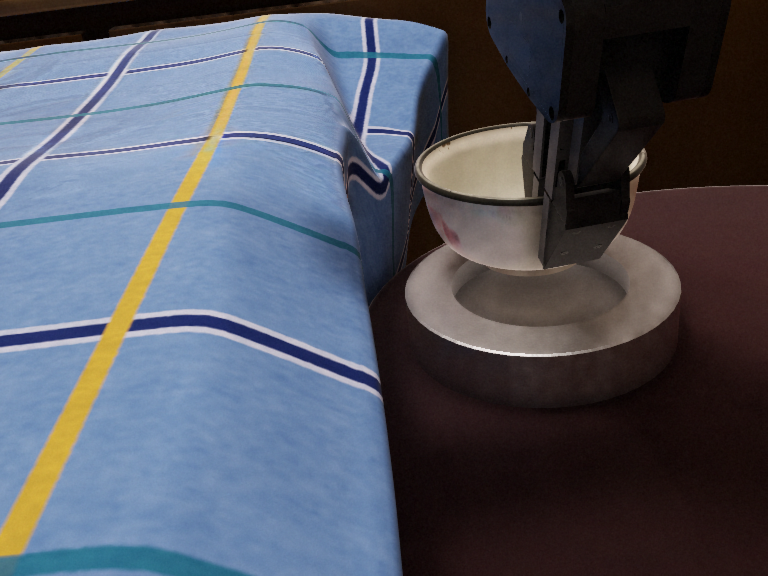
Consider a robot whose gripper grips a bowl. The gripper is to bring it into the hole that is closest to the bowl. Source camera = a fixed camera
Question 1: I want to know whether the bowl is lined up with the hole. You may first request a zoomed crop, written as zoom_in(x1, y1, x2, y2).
zoom_in(410, 90, 740, 420)
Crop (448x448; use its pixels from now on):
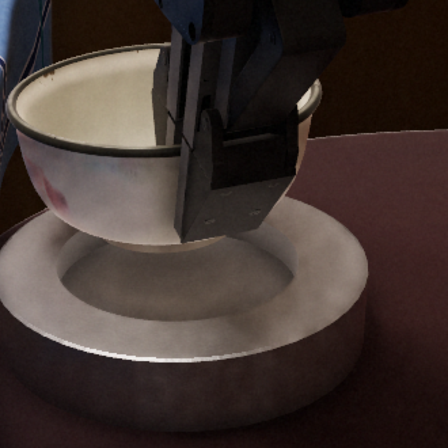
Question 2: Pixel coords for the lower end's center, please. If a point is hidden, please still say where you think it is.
(163, 220)
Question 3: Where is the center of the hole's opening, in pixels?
(174, 258)
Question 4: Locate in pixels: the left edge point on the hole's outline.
(56, 261)
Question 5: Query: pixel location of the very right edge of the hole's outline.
(297, 255)
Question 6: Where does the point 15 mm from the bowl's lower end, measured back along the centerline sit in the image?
(162, 183)
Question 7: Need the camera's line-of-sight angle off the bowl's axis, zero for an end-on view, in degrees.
64
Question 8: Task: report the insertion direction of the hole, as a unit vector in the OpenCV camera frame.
[0.11, 0.87, 0.48]
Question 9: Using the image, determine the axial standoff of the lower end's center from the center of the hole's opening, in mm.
1
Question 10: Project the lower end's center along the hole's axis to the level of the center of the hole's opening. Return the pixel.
(163, 224)
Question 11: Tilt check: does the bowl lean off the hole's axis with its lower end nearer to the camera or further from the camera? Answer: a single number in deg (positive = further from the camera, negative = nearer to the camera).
-1
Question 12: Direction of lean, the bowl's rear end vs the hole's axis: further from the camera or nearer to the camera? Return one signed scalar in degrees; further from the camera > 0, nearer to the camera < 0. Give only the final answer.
+1
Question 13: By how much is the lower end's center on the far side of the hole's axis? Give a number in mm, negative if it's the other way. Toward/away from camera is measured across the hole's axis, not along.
+27
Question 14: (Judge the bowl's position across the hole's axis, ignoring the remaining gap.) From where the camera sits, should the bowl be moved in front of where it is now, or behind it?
in front
